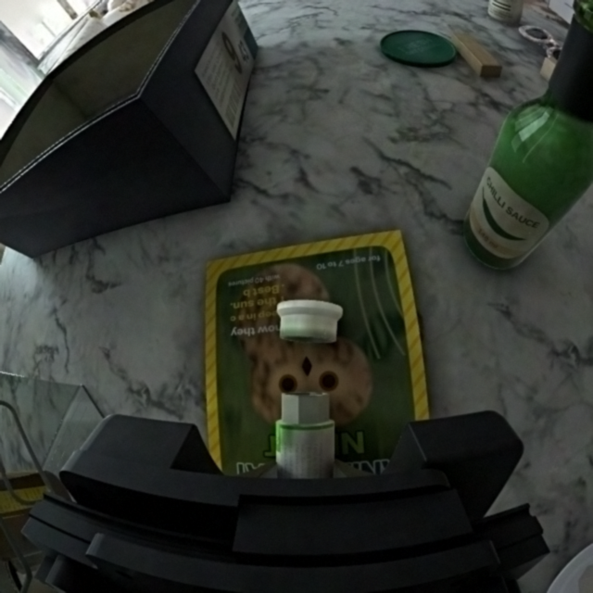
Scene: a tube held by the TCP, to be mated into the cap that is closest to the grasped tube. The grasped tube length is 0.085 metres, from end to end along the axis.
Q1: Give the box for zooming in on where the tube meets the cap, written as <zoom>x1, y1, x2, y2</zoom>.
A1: <zoom>210, 280, 440, 510</zoom>
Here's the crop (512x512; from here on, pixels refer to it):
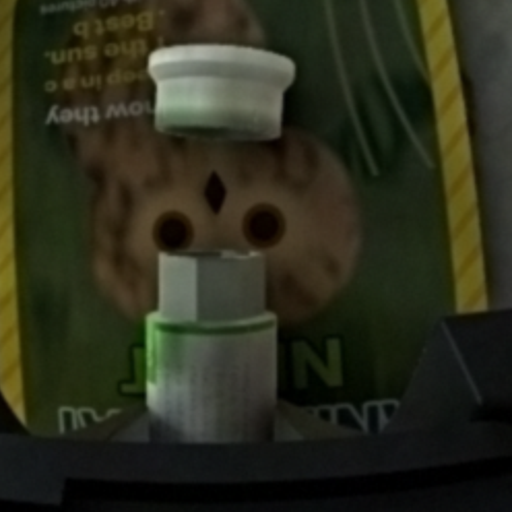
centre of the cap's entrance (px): (217, 133)
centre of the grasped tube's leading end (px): (210, 253)
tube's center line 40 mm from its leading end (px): (211, 425)
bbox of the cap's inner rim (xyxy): [162, 126, 271, 139]
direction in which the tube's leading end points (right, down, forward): [0.00, -0.97, 0.24]
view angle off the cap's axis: 84°
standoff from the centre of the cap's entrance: 27.3 mm
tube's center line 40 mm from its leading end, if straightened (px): (197, 425)
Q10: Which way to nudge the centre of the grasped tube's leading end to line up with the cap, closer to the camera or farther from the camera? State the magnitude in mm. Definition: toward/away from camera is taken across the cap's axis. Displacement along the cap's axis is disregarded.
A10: Hard to tell from this view: somewhere between 5.0 mm closer and 14.0 mm farther. A closer look or another angle would help.
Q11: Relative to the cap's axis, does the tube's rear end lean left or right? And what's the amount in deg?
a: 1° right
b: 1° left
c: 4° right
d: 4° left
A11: c
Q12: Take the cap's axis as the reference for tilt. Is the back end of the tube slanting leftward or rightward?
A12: It slants rightward.
